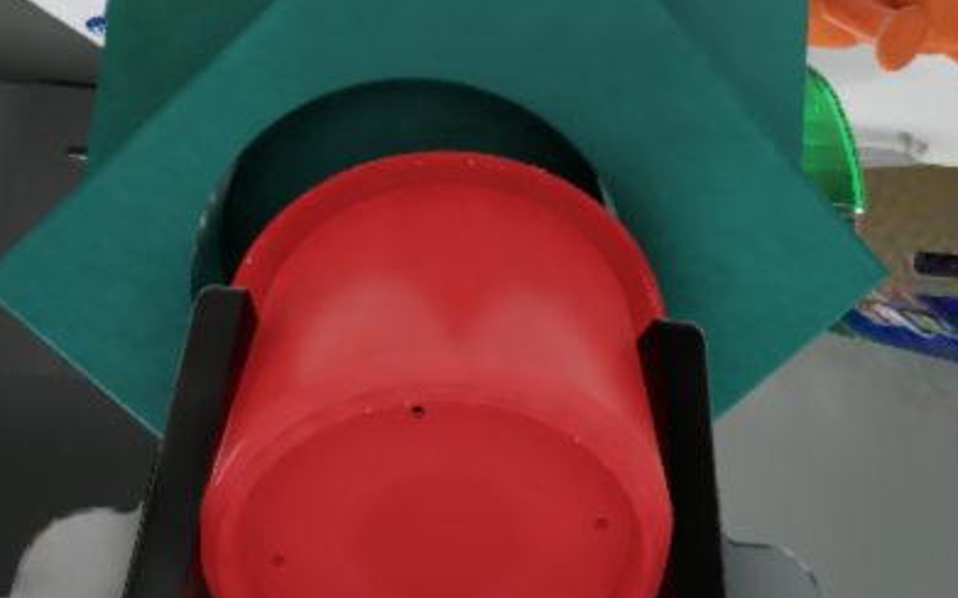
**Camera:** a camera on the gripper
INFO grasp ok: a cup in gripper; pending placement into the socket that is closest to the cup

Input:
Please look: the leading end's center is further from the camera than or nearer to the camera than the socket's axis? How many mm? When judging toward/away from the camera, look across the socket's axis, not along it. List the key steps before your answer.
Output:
Leading end at x=447, y=343, socket at x=413, y=291
Gap along the axis ≈ 9.5 mm
Pushed straight in, it lands at x=447, y=317
Its miss has a component of 25.9 px further from the camera
Scale that way ≈ 5.4 px/mm
Offset = 25.9 / 5.4 = 4.8 mm
=> Further, 4.8 mm
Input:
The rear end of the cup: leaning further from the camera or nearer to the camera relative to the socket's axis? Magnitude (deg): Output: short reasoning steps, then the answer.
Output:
If it were straight, the cup would be seen about 27° from end-on
It's seen about 36° from end-on
Its rear end leans 36 - 27 = 9° further from the camera, so its leading end points nearer to the camera
=> Further, 9°
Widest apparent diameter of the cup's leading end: 433 px
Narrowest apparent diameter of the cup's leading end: 359 px
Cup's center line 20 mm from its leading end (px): x=444, y=429
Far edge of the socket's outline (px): x=406, y=482
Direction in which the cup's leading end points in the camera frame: [-0.05, -0.37, 0.93]
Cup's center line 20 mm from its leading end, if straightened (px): x=447, y=410
